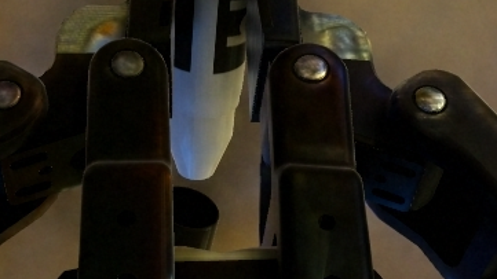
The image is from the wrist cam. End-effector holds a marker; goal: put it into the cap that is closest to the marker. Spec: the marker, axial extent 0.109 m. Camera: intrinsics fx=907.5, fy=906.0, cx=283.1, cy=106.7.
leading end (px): (196, 169)
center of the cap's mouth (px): (187, 207)
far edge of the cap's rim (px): (193, 189)
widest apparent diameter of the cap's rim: 64 px
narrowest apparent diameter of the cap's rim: 37 px
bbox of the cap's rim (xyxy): [156, 187, 217, 227]
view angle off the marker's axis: 54°
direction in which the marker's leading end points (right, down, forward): [-0.11, 0.85, 0.52]
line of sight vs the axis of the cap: 54°
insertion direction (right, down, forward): [-0.32, 0.82, 0.47]
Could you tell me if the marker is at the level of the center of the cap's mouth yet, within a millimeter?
no
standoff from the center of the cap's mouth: 14.7 mm
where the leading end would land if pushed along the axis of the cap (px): (177, 220)
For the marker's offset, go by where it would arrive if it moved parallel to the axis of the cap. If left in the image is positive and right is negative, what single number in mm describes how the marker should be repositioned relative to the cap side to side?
-1.0 mm
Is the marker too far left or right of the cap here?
left
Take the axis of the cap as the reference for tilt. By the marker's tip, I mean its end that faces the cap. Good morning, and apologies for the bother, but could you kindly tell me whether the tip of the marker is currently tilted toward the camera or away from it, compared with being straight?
Away
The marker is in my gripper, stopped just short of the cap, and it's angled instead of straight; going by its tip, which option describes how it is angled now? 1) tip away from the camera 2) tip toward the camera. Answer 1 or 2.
1
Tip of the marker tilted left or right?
Right
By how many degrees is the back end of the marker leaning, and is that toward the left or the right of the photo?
13°, toward the left.
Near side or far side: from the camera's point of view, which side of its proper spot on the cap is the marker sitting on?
Near side
